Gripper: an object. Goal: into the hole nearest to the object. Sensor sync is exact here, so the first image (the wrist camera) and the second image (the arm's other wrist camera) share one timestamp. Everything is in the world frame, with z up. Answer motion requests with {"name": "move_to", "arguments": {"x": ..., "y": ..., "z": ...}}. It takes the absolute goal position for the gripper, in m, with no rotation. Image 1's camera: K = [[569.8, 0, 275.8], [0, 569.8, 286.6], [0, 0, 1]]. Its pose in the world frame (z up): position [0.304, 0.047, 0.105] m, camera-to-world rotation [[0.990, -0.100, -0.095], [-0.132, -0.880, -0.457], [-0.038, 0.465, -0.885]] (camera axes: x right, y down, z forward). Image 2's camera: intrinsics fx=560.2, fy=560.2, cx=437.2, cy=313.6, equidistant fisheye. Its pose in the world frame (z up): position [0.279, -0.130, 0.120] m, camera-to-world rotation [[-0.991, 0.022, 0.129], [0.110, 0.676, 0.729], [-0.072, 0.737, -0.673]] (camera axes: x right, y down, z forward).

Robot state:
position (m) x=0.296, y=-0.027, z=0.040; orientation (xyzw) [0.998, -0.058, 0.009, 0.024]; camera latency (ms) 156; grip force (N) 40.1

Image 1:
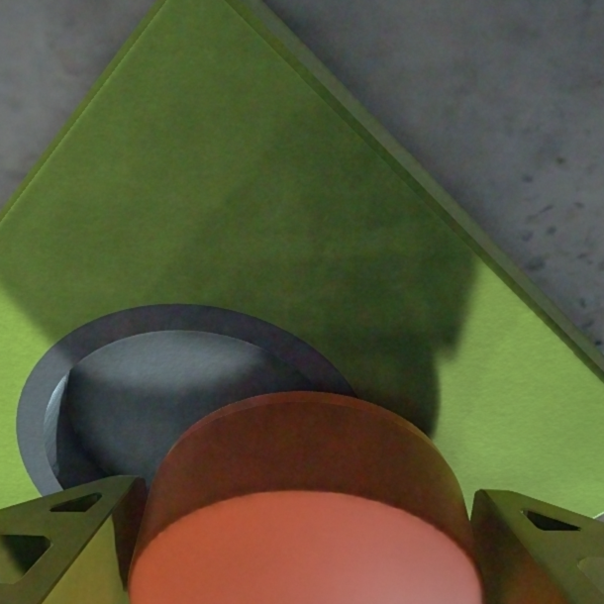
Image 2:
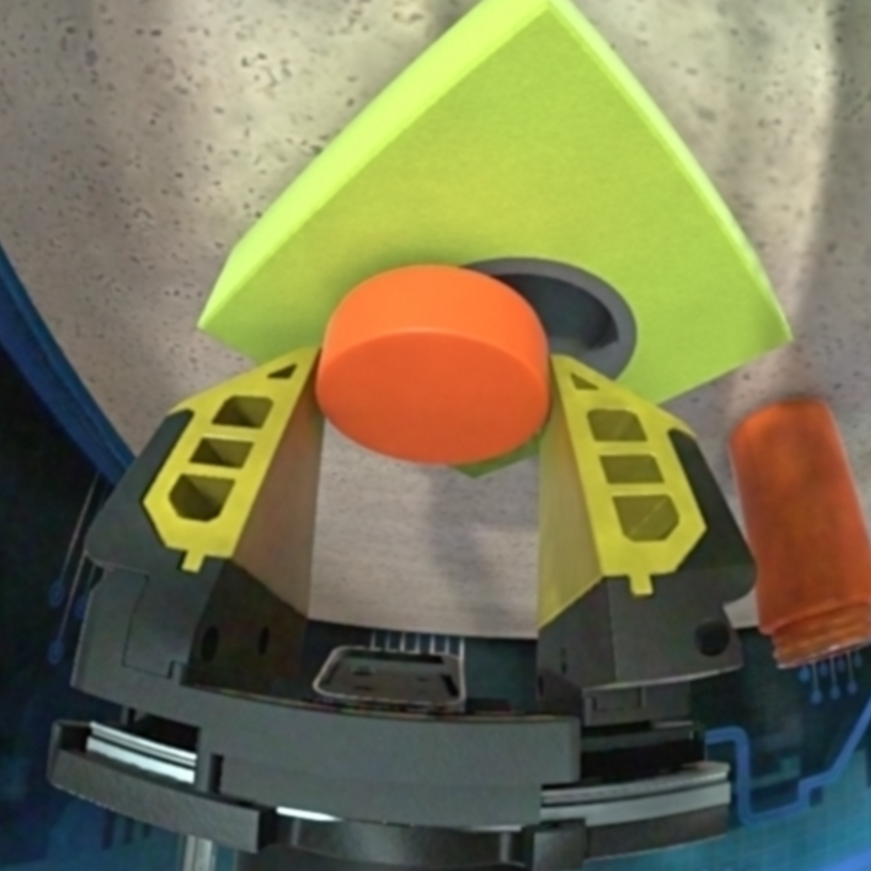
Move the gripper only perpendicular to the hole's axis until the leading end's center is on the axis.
{"name": "move_to", "arguments": {"x": 0.278, "y": -0.019, "z": 0.040}}
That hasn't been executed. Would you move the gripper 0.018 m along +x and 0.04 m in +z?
{"name": "move_to", "arguments": {"x": 0.314, "y": -0.027, "z": 0.080}}
